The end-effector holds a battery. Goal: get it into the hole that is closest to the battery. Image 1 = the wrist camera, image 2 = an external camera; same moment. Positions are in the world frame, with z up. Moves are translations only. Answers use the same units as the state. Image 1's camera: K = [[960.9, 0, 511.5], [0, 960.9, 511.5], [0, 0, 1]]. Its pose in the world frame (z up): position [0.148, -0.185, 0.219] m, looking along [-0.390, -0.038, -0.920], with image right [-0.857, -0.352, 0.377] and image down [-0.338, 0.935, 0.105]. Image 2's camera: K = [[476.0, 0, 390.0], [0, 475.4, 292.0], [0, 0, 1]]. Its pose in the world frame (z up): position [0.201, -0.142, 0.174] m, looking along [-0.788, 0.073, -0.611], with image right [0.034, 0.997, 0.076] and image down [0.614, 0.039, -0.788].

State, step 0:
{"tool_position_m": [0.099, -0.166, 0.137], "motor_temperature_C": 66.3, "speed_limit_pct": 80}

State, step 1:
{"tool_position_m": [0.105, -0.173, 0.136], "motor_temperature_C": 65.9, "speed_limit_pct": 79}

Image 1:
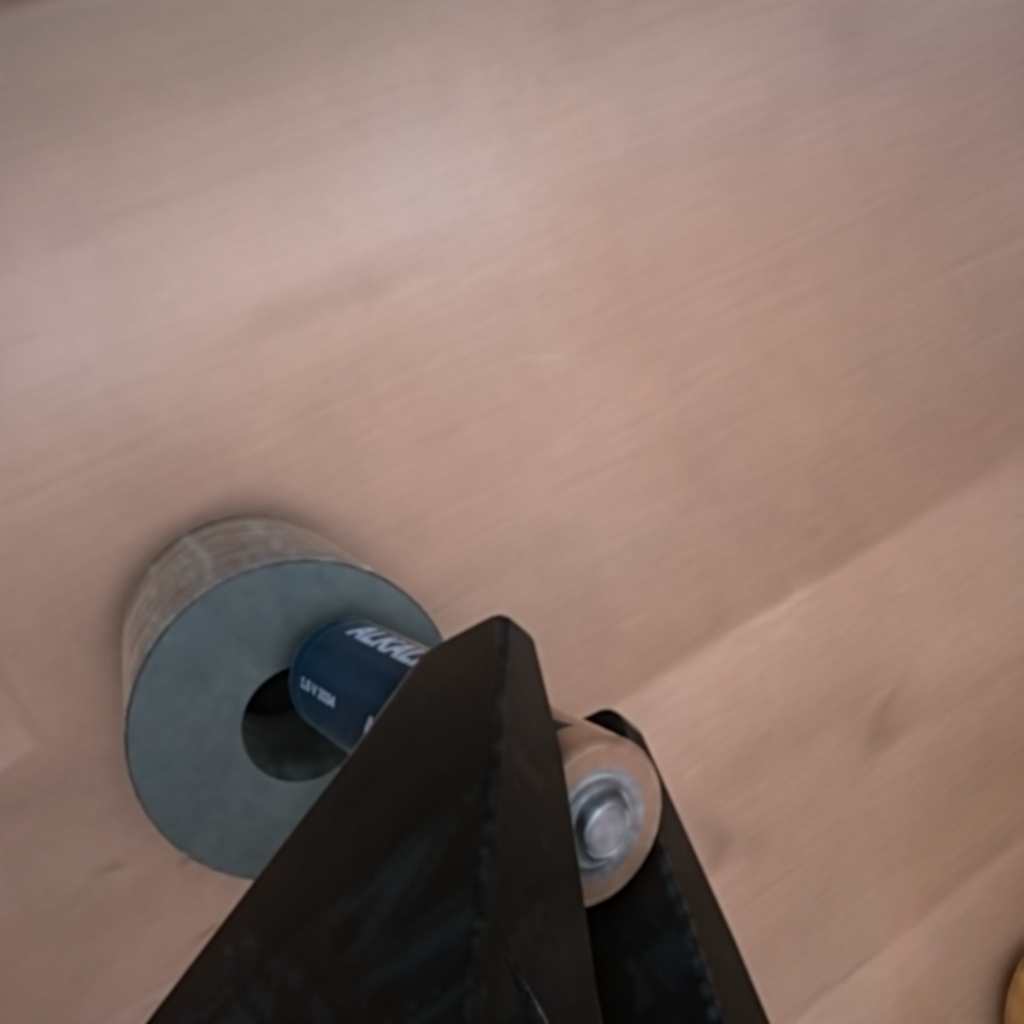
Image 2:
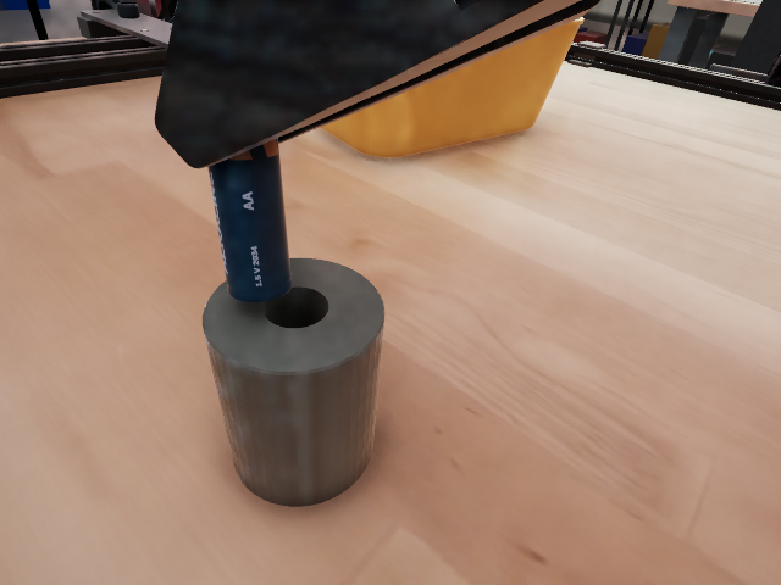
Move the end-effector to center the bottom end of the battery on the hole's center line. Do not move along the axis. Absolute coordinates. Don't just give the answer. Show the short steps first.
Now at [0.105, -0.173, 0.136]
Move by [0.001, 0.008, 0.000]
x: 0.105 + 0.001 = 0.106
y: -0.173 + 0.008 = -0.165
z: 0.136 + 0.000 = 0.136
Final answer: [0.106, -0.165, 0.136]
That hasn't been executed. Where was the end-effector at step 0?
[0.099, -0.166, 0.137]
